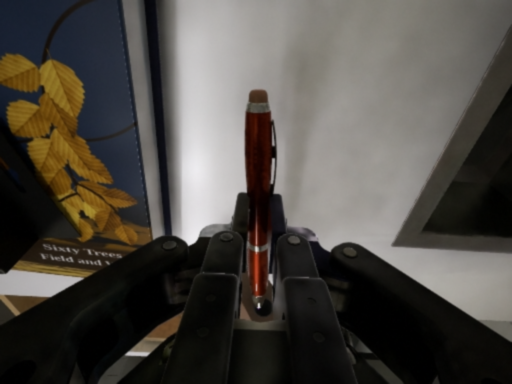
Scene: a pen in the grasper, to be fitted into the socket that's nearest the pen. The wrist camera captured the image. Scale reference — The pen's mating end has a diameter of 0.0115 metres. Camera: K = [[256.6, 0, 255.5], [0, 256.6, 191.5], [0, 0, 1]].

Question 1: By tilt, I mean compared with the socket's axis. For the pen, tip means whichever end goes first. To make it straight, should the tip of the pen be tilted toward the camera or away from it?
The tip should be tilted 6.6° away from the camera.
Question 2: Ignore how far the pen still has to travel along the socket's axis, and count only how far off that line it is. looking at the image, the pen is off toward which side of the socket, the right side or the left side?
the left side
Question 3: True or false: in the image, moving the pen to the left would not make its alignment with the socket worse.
False
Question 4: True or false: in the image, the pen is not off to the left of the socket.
False
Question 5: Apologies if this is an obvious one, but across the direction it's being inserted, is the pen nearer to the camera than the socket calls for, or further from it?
nearer
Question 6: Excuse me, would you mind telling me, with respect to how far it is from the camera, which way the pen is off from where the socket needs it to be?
Too near the camera
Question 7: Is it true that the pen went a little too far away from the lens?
No
